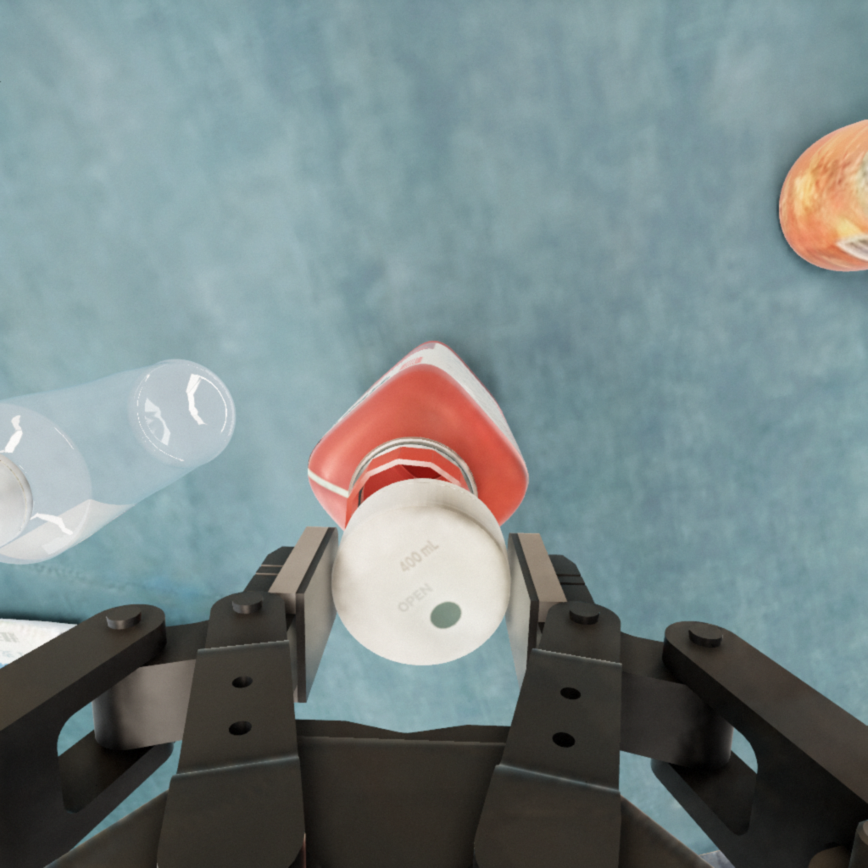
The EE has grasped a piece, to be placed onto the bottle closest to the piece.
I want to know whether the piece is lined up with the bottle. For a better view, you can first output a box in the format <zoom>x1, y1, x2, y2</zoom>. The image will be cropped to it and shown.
<zoom>270, 400, 570, 700</zoom>
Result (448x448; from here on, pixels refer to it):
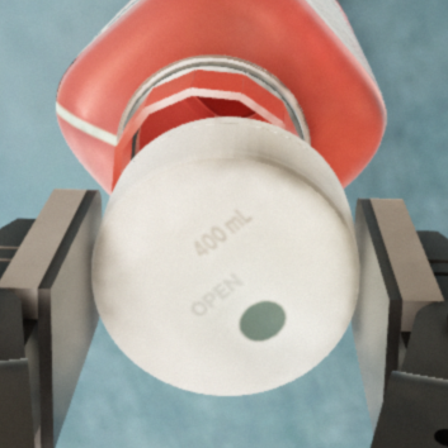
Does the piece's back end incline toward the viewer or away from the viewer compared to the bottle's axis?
away
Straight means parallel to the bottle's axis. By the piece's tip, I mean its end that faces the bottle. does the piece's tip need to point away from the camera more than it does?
yes
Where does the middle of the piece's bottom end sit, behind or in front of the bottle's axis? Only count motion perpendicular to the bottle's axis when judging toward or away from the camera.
behind
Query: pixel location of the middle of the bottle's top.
(206, 181)
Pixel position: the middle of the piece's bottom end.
(229, 231)
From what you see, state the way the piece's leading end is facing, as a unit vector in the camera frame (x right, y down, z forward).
[0.02, -0.27, 0.96]
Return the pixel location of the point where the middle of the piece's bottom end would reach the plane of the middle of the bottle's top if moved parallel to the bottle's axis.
(232, 199)
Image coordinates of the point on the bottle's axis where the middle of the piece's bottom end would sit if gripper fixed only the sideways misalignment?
(201, 211)
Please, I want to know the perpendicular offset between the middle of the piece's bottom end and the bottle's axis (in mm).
5.7 mm
